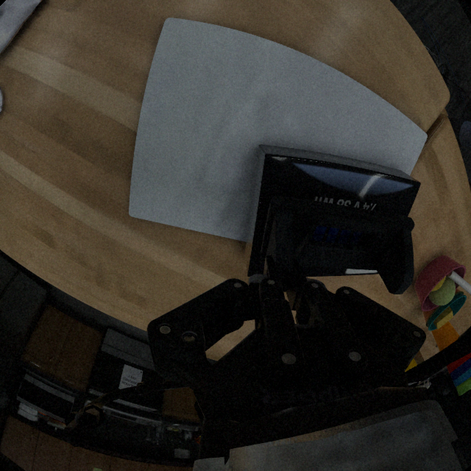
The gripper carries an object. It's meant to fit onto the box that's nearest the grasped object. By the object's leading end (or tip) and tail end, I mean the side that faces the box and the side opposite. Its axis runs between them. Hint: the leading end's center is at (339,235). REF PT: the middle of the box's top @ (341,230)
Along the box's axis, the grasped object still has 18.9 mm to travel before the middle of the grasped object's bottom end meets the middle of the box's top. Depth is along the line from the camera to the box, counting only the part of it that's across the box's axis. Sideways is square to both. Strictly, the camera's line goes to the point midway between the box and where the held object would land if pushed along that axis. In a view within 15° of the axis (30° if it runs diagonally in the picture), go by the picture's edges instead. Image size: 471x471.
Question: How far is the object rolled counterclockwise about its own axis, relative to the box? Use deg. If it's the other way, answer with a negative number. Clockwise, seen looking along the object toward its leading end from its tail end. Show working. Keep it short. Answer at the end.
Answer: Across its leading end, its midline runs from (264,226) to (397,242)
Matched to the box, that would run from (264,226) to (397,243)
So it's rolled about 0°
Final answer: 0
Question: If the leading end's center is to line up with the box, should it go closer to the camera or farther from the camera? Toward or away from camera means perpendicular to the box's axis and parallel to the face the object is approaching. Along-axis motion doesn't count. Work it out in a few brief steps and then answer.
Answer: Leading end at (339,235), box at (341,230)
Gap along the axis ≈ 18.9 mm
Pushed straight on, it lands at (331,224)
Its miss has a component of 11.0 px closer to the camera
Scale that way ≈ 0.76 px/mm
Offset = 11.0 / 0.76 = 14.5 mm
Final answer: Farther
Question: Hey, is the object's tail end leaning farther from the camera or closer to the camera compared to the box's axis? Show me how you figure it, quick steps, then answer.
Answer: Leading end at (339,235)
50 mm back along its center line: (353,283)
If it were straight, that would be at (365,274)
The difference has a component of 1.5 px farther from the camera
At about 0.74 px/mm, that's 1.5 / 0.74 = 2.0 mm
Its tail end leans asin(2.0 / 50) = 2° that way, so its leading end points closer to the camera
Final answer: Farther
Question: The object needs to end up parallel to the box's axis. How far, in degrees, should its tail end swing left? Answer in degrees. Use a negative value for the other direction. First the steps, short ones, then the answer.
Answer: Leading end at (339,235)
50 mm back along its center line: (353,283)
If it were straight, that would be at (365,274)
The difference has a component of 14.8 px left
At about 1.34 px/mm, that's 14.8 / 1.34 = 11.0 mm
Its tail end leans asin(11.0 / 50) = 13° that way, so its leading end points right
Final answer: -13
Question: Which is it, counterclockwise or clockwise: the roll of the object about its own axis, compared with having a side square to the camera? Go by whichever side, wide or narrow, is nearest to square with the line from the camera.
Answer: Clockwise
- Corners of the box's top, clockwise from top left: (266,154), (421,183), (379,274), (248,277)
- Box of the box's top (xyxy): [248, 154, 421, 277]
